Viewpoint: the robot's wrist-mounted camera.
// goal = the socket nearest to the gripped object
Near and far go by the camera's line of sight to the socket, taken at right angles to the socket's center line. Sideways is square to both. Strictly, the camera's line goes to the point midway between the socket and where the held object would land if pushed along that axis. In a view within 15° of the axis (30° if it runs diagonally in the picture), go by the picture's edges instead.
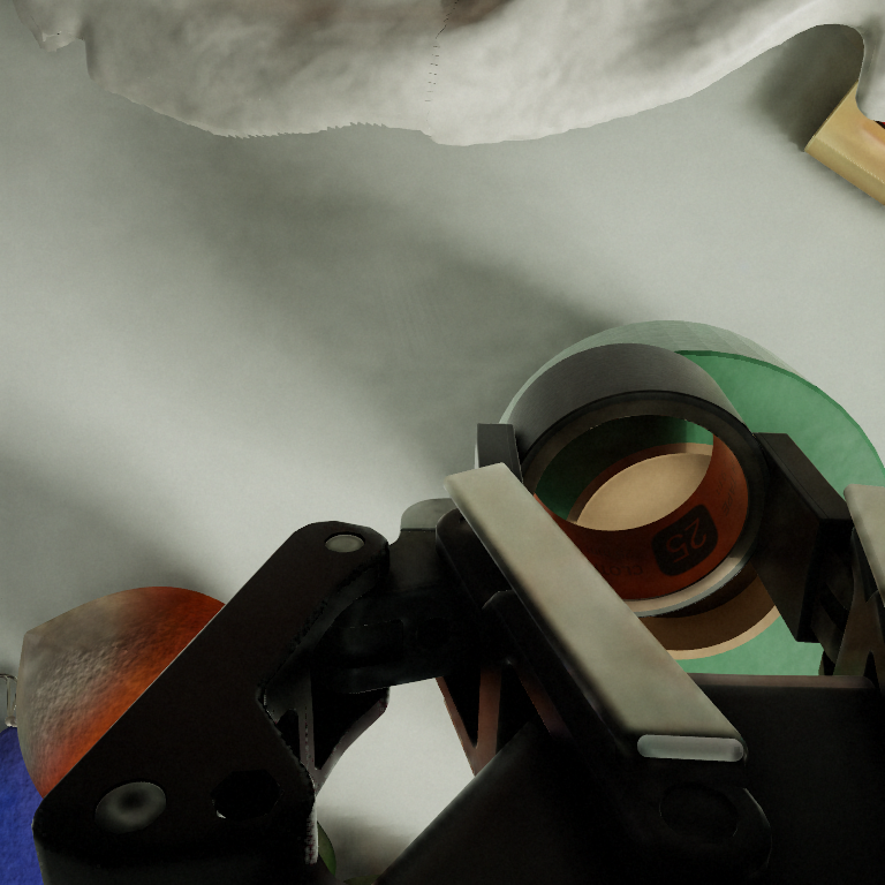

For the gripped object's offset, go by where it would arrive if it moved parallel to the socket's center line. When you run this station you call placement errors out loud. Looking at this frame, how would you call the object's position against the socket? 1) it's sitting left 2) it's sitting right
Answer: 1
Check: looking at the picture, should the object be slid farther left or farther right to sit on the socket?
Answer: Farther right
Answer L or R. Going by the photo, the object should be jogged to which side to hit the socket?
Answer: R
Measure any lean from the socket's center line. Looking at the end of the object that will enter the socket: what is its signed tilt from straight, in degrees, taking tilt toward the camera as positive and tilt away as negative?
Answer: 9°
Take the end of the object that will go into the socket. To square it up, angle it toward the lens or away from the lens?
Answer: Away from the lens
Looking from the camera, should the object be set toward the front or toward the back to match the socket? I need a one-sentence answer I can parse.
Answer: It should be set toward the back.
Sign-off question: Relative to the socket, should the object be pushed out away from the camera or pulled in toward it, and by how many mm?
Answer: Out away from the camera, 30.2 mm
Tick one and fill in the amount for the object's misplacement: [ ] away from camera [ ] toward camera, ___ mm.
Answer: Toward camera, 30.2 mm
